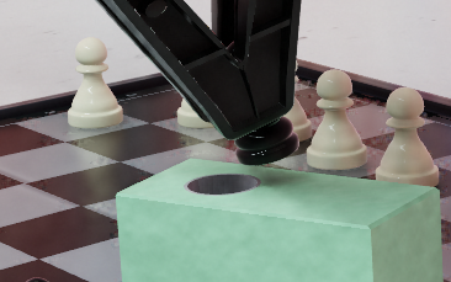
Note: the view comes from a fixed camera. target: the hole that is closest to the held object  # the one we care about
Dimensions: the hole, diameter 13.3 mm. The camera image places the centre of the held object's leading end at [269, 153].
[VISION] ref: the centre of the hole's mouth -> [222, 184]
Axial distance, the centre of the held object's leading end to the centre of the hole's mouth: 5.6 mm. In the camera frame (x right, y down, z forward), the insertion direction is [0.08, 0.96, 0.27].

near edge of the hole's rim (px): [222, 194]
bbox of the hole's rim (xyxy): [187, 174, 257, 194]
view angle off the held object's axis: 70 deg
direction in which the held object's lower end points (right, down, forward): [0.28, 0.90, 0.32]
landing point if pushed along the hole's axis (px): [270, 181]

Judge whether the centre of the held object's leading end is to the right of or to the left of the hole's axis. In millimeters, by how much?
right, 9 mm

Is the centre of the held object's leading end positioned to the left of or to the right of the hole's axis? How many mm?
right, 9 mm

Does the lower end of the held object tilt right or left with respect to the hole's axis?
right

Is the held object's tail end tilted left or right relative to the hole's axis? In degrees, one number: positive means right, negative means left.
-12

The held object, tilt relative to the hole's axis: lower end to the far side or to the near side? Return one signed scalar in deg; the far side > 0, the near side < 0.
4

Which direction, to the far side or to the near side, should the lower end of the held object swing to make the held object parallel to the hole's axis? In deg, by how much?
near side, 4 deg
